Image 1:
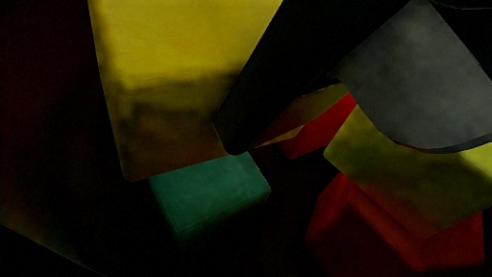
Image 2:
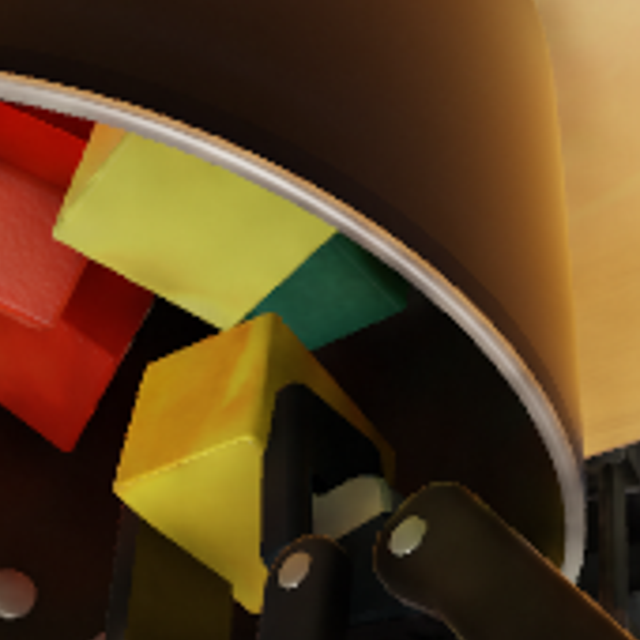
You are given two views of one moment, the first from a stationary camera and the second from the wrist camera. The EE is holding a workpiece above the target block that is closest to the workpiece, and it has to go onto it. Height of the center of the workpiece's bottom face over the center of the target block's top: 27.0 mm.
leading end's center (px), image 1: (200, 107)
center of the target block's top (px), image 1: (203, 167)
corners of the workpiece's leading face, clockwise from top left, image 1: (94, 74), (251, 53), (298, 137), (126, 185)
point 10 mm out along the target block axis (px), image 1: (206, 150)
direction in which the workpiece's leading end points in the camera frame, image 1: [-0.26, 0.51, 0.82]
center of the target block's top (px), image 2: (295, 291)
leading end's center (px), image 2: (273, 408)
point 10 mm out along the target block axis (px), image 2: (288, 329)
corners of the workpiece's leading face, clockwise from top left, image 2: (143, 364), (273, 304), (398, 451), (274, 495)
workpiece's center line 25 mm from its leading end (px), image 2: (256, 518)
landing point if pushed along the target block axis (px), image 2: (293, 300)
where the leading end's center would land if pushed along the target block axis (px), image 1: (195, 164)

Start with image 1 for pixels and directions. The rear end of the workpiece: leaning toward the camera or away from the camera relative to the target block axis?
toward

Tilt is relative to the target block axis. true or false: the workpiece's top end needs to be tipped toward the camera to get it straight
false

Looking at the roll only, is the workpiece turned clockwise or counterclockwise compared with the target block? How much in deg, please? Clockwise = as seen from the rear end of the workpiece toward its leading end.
clockwise, 5°

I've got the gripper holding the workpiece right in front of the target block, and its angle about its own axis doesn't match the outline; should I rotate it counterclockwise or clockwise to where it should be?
Rotate it 5° counterclockwise.

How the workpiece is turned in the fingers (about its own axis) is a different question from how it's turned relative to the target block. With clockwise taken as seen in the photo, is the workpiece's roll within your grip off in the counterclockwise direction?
No

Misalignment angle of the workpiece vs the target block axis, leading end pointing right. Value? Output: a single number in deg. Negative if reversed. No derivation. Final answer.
-5

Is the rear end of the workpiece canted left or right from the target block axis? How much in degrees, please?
right, 5°

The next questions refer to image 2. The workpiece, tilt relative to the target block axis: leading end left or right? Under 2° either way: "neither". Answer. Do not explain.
neither

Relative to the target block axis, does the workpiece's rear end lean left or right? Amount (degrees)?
right, 1°
